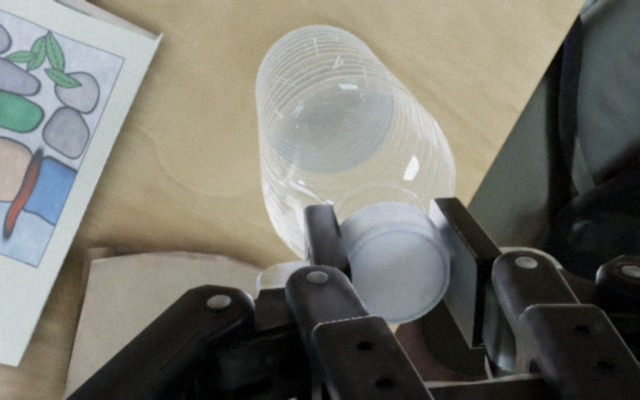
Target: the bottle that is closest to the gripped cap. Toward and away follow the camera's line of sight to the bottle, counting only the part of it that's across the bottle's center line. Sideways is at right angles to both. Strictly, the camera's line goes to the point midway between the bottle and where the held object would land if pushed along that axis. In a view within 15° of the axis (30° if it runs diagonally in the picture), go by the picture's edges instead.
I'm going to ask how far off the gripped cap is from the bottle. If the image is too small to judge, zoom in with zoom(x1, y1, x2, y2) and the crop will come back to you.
zoom(220, 70, 470, 320)
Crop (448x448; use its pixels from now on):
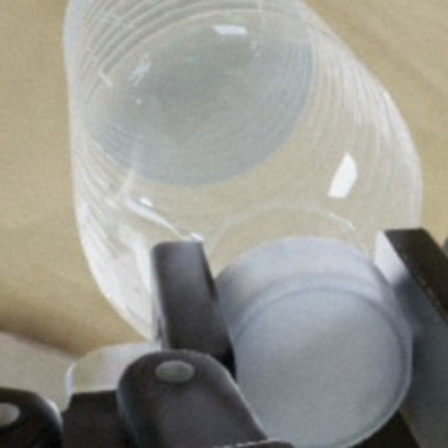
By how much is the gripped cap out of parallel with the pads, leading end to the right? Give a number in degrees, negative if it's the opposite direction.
0
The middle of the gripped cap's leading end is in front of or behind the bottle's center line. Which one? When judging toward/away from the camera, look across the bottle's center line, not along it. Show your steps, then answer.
Leading end at (296, 330), bottle at (283, 286)
Gap along the axis ≈ 17.9 mm
Pushed straight on, it lands at (274, 276)
Its miss has a component of 12.9 px toward the viewer
Scale that way ≈ 5.92 px/mm
Offset = 12.9 / 5.92 = 2.2 mm
Final answer: In front
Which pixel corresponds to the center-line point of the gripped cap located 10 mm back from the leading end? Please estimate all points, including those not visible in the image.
(310, 364)
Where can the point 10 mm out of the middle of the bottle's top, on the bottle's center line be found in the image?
(296, 315)
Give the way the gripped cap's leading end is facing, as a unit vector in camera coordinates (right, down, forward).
[-0.10, -0.37, 0.92]
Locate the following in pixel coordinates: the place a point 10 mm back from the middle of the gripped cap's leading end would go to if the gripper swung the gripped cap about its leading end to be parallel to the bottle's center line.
(310, 364)
